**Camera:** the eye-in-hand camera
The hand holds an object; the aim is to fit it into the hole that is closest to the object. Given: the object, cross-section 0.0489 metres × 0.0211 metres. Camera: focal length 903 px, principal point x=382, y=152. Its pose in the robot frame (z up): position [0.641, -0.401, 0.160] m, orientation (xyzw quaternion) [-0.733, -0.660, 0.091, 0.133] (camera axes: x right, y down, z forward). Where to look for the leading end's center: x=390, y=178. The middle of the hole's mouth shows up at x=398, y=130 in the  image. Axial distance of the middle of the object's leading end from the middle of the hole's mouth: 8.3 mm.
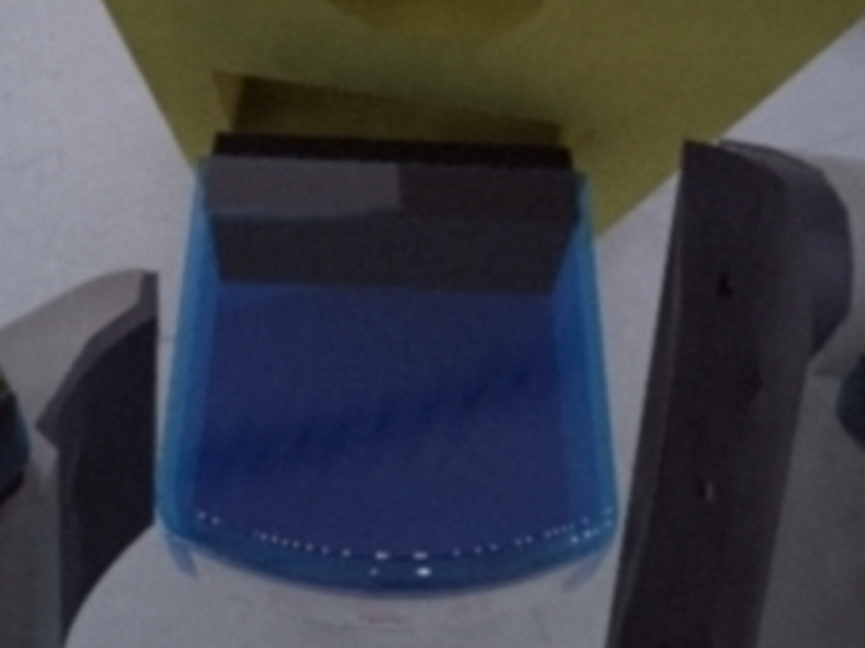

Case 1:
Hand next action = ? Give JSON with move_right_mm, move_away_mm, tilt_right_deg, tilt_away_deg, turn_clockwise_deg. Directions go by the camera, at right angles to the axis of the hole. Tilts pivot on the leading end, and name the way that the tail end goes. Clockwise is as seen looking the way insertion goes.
{"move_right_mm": 0.1, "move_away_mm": 3.2, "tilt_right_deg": -6, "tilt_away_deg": 24, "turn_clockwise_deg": 2}

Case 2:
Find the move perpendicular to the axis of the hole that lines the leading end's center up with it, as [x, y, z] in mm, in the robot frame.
[0.0, 0.1, -3.2]

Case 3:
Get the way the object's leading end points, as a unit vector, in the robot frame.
[-0.91, 0.14, -0.40]
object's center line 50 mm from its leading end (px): x=383, y=554
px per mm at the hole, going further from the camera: 2.4
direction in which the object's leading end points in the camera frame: [0.02, -0.74, 0.67]
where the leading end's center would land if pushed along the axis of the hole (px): x=398, y=122
